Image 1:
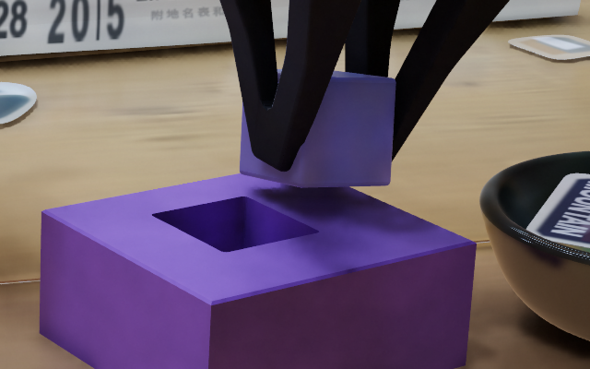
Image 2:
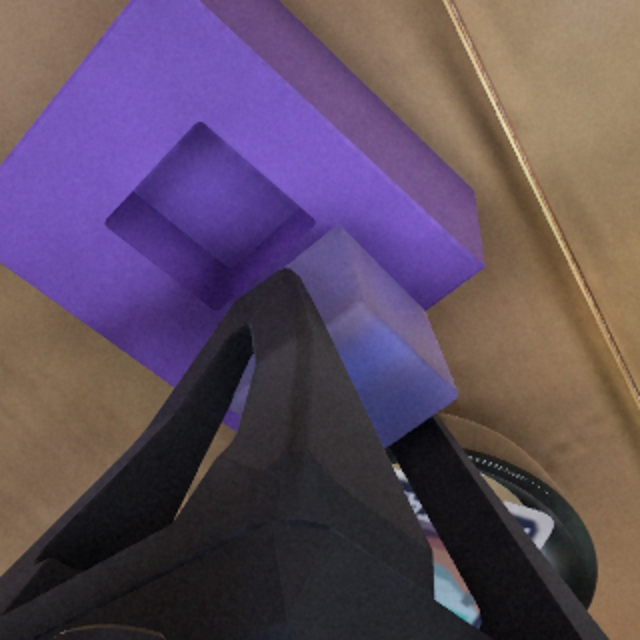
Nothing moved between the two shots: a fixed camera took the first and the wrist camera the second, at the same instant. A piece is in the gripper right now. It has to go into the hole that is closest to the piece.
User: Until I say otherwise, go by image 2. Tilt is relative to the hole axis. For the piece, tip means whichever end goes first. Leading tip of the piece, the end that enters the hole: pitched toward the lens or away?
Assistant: Away
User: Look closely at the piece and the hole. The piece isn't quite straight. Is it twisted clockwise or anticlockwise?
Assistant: clockwise
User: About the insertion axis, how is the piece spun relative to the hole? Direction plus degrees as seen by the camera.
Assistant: CW 6.2°
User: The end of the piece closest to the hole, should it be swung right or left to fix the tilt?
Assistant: It should be swung right.
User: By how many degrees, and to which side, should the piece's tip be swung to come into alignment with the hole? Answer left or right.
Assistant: 10.9 degrees, right
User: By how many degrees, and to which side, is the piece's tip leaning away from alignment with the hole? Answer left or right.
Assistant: 10.9 degrees, left
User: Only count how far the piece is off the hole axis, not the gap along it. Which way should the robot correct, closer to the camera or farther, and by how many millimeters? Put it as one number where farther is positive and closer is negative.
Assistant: -10 mm
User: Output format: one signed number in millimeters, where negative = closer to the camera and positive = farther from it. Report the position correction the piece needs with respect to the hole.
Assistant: -10
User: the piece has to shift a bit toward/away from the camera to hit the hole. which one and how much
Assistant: toward, 10 mm
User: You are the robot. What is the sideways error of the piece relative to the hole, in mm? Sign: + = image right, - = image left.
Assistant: +27 mm
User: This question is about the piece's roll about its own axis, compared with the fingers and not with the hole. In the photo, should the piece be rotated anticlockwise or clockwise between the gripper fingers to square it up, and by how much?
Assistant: It should be rotated 1.7° anticlockwise between the fingers.
